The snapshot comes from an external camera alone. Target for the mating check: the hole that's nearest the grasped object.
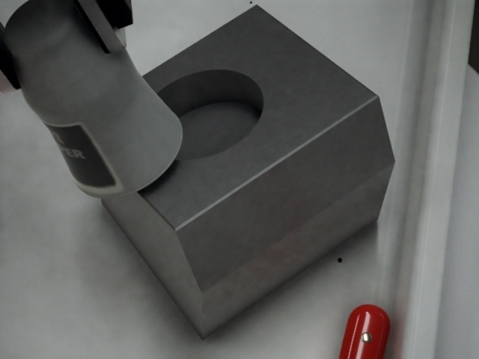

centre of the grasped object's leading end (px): [126, 150]
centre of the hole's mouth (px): [200, 113]
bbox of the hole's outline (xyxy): [138, 69, 263, 160]
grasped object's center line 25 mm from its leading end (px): [97, 106]
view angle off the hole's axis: 50°
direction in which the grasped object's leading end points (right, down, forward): [0.37, 0.62, 0.69]
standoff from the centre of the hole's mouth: 4.7 mm
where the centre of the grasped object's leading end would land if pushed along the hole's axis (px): [130, 159]
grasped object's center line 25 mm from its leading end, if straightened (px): [105, 101]

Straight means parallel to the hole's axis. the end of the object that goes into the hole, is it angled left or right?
right

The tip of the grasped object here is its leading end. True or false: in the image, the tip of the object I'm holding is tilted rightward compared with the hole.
True

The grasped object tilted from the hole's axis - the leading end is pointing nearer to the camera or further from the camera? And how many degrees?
1° further

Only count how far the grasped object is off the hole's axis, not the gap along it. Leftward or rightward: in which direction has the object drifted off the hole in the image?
Leftward

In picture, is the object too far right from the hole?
No

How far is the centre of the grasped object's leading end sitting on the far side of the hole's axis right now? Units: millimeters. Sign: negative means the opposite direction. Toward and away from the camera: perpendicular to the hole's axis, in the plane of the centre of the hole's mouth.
-9.6

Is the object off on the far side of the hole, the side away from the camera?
No
